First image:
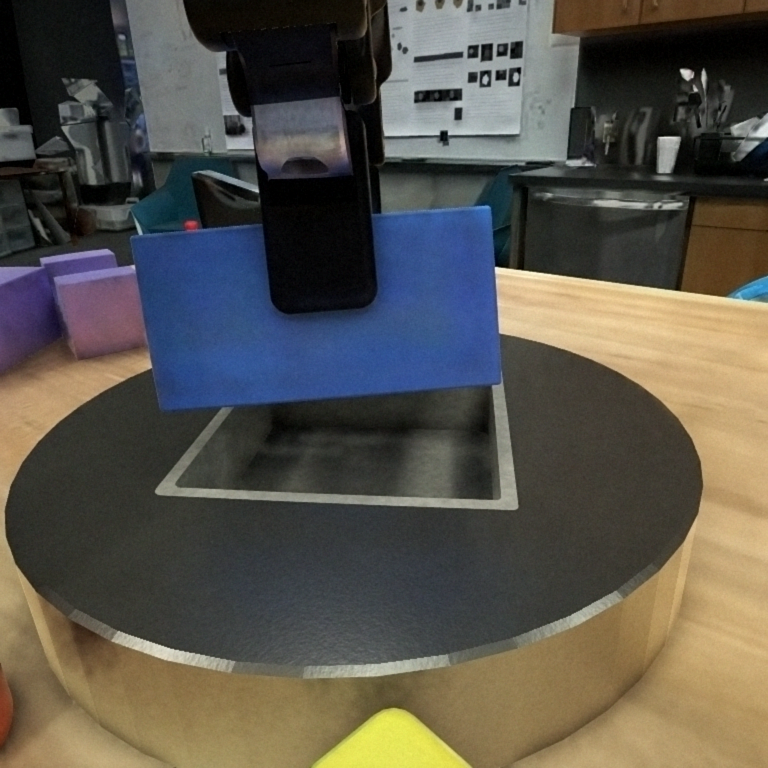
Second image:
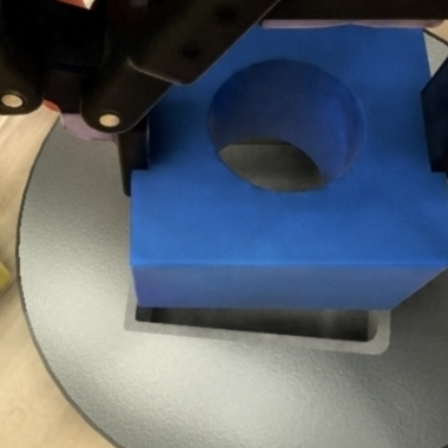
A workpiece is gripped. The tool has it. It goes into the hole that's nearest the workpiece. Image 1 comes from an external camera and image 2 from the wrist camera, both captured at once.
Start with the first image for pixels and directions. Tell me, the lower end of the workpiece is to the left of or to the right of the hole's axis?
left
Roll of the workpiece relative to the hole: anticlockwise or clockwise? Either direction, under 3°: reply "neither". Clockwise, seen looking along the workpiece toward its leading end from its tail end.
anticlockwise
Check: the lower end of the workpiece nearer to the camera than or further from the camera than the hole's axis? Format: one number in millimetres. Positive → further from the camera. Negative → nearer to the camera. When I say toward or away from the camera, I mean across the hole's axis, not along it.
1.9
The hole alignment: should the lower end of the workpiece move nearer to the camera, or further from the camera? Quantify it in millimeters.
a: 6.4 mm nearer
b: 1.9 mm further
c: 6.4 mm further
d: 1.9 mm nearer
d
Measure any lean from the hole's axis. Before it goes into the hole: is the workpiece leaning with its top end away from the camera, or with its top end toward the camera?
away
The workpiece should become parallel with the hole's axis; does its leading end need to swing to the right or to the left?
left
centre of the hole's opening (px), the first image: [357, 418]
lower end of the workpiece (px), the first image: [342, 366]
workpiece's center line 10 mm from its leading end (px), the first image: [338, 330]
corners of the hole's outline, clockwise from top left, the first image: [266, 366], [490, 369], [502, 500], [170, 487]
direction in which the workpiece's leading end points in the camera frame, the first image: [0.09, 0.97, 0.21]
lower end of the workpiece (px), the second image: [262, 190]
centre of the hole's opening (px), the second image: [259, 217]
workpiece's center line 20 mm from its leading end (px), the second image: [273, 158]
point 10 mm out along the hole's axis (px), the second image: [257, 207]
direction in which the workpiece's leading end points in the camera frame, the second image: [0.04, 0.33, 0.94]
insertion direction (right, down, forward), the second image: [0.22, 0.28, 0.93]
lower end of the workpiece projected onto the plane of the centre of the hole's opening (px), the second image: [263, 207]
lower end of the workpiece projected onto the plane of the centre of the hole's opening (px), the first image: [345, 416]
